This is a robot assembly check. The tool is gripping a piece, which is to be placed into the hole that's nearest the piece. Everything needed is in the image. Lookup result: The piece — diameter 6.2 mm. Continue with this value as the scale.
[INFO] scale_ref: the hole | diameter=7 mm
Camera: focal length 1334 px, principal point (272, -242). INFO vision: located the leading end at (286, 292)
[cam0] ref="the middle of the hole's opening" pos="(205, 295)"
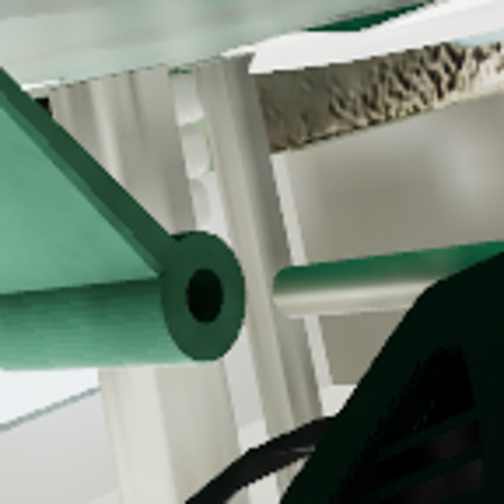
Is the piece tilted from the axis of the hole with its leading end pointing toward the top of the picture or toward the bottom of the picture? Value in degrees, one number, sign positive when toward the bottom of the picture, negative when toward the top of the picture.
1
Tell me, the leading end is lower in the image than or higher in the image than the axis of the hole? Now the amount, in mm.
0 mm
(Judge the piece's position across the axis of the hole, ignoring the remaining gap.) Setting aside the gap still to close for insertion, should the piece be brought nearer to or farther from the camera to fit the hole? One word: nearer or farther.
nearer
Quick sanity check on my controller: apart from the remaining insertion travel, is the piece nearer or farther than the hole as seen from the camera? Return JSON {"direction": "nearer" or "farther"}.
{"direction": "farther"}
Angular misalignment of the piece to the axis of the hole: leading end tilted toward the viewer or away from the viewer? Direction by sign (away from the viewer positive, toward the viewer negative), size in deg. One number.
8
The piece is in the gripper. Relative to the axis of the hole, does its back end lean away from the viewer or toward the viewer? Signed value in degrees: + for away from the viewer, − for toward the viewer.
-8
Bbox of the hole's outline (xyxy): [186, 268, 223, 323]
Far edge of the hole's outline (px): (223, 294)
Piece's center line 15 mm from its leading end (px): (366, 283)
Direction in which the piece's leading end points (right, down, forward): [-0.65, 0.34, 0.68]
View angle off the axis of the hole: 46°
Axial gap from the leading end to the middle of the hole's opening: 9 mm
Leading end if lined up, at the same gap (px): (257, 290)
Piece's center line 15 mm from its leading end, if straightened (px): (377, 284)
